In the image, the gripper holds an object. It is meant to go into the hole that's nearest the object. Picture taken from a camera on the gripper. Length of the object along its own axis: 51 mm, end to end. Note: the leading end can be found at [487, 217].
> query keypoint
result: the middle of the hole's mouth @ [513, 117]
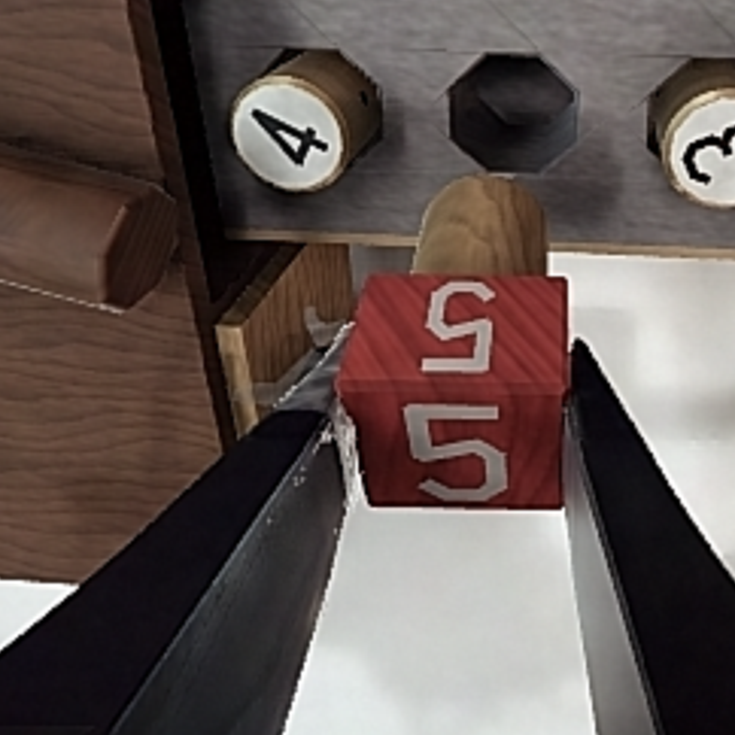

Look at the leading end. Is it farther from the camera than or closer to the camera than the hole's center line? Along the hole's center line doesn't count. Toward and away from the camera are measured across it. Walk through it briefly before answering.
Leading end at [487, 217], hole at [513, 117]
Gap along the axis ≈ 26.4 mm
Pushed straight in, it lands at [503, 166]
Its miss has a component of 49.6 px farther from the camera
Scale that way ≈ 4.14 px/mm
Offset = 49.6 / 4.14 = 12.0 mm
Final answer: Farther
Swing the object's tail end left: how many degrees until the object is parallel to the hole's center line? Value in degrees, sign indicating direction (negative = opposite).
+7
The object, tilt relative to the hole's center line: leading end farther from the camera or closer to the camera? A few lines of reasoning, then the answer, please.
If it were straight, the object would be seen about 28° from end-on
It's seen about 40° from end-on
Its tail end leans 40 - 28 = 12° farther from the camera, so its leading end points closer to the camera
Final answer: Closer
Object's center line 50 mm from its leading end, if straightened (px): [433, 386]
